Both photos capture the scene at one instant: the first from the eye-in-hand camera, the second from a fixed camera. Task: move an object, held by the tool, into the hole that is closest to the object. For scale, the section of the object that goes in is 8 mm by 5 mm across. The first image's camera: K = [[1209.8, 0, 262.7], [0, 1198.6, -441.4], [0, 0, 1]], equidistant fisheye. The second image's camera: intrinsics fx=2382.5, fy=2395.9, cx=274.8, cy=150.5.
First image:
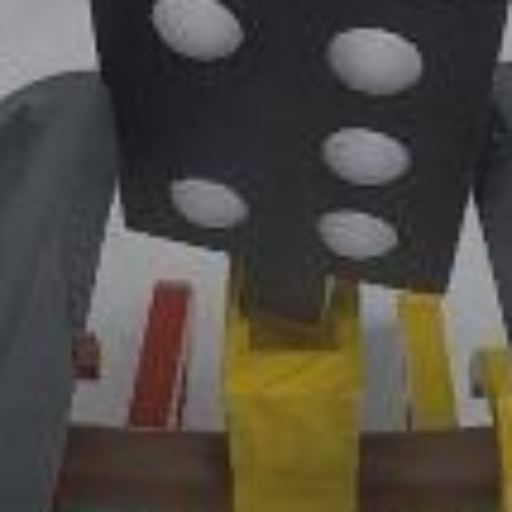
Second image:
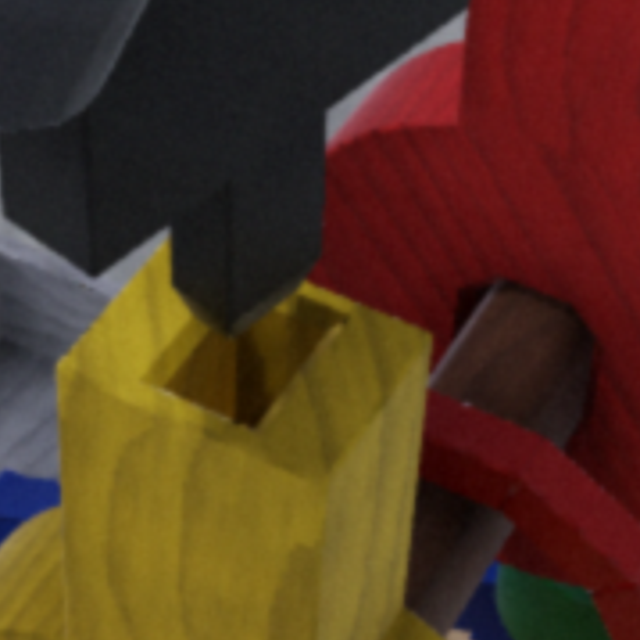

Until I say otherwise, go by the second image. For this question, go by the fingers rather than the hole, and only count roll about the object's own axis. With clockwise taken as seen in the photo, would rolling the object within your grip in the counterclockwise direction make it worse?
No
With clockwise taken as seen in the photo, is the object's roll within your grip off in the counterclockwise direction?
No
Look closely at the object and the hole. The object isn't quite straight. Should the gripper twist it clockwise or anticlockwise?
anticlockwise
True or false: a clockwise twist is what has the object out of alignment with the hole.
True
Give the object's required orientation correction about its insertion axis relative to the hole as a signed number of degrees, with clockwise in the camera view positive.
-14°
